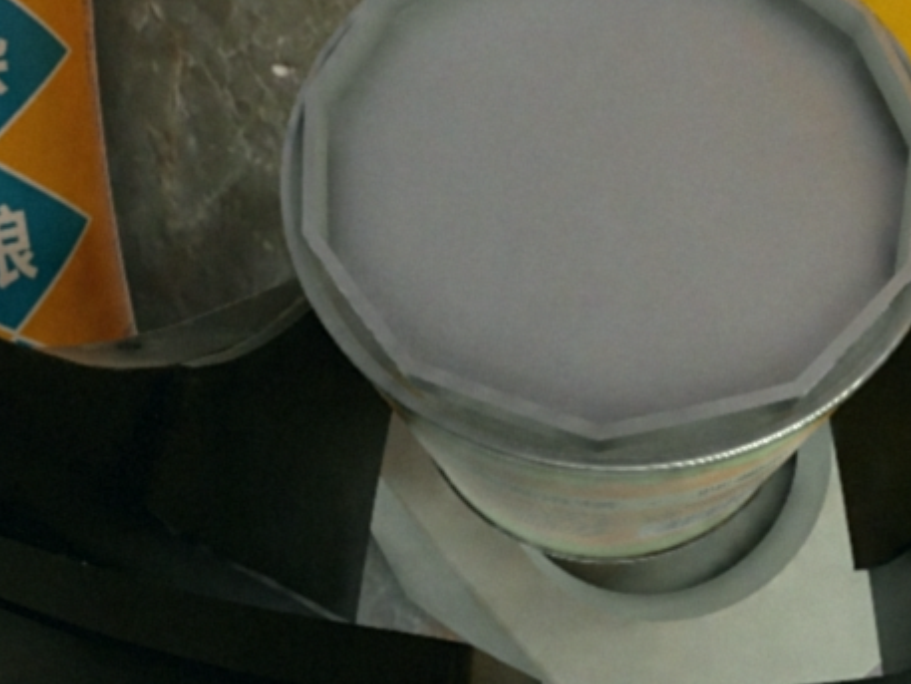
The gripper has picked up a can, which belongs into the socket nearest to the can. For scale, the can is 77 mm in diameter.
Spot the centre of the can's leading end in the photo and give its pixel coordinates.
(606, 370)

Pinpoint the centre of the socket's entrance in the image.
(672, 461)

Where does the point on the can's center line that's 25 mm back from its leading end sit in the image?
(609, 323)

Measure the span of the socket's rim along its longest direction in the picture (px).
337

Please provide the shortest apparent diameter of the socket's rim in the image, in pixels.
322

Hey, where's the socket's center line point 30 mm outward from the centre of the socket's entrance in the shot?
(705, 479)

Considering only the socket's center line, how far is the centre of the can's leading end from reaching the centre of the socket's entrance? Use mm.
Hard to tell from nearly end-on: about 9 to 28 mm. A look from the side would help.

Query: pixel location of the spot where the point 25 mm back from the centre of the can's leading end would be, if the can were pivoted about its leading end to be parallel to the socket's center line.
(626, 372)

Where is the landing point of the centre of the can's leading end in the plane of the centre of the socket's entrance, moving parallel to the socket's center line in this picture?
(594, 369)

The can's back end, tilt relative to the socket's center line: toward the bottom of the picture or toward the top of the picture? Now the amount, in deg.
19 degrees up

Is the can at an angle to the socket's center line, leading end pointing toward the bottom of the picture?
yes

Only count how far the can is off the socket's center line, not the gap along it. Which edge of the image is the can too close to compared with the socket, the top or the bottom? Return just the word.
top

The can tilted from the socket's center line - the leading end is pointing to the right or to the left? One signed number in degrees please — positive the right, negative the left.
6

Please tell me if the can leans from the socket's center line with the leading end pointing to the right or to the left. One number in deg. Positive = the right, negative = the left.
6

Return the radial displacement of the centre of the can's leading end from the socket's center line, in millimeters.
27.9
